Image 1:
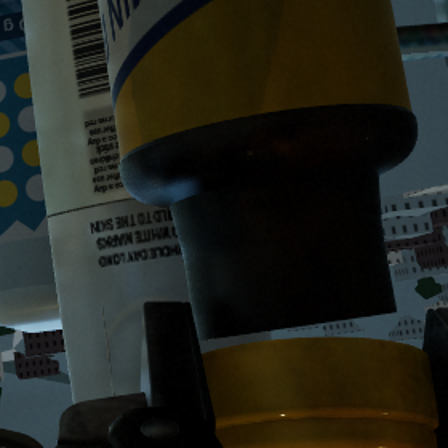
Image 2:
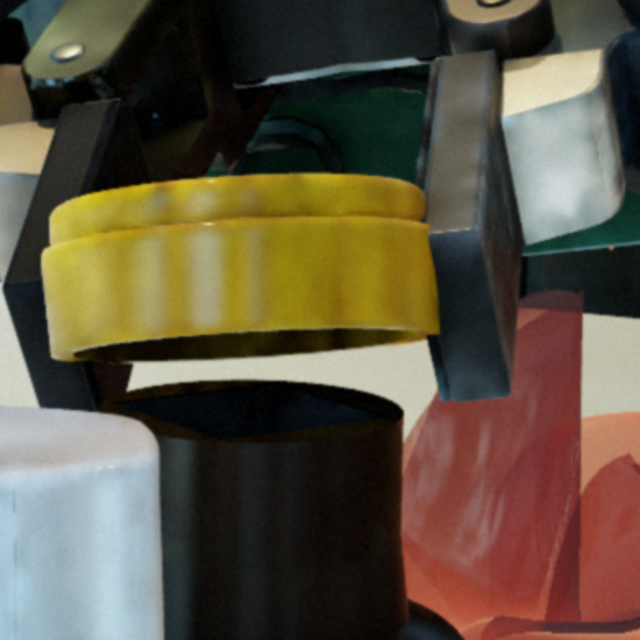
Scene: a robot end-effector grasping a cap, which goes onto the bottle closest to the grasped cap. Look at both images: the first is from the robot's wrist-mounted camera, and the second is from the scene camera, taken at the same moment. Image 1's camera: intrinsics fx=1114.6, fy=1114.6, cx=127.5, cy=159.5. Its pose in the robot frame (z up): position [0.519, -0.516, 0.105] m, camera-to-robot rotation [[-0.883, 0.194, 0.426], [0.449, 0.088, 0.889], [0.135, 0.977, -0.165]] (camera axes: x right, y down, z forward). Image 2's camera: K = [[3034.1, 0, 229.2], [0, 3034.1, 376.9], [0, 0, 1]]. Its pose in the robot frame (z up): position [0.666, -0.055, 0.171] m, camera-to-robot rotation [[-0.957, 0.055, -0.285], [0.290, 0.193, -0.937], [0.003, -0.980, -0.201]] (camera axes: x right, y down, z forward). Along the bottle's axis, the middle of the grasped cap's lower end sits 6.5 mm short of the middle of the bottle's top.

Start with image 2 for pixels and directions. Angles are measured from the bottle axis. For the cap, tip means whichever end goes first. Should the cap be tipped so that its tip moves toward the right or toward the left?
Its tip should move toward the left.
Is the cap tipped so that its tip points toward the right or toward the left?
Its tip points toward the right.
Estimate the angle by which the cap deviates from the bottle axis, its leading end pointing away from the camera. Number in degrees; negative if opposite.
-15
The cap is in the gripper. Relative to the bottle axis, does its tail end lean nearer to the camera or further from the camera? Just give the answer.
further
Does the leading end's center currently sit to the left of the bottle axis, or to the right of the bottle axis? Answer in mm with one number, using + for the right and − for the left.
-1
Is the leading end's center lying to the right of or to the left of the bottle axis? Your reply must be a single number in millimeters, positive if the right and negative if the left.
-1
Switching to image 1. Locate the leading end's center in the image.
(298, 370)
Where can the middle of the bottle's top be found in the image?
(295, 327)
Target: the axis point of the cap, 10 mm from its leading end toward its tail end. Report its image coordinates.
(304, 435)
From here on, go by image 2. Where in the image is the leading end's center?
(245, 346)
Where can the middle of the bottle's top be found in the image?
(250, 408)
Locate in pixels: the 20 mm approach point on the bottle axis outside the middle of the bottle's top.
(251, 216)
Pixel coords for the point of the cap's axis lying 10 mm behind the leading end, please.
(239, 249)
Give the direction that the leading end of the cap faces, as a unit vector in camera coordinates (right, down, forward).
[0.06, 1.00, -0.06]
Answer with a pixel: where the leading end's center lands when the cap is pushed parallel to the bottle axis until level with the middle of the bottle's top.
(245, 408)
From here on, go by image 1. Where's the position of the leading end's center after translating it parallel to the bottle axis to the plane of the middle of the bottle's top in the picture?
(292, 328)
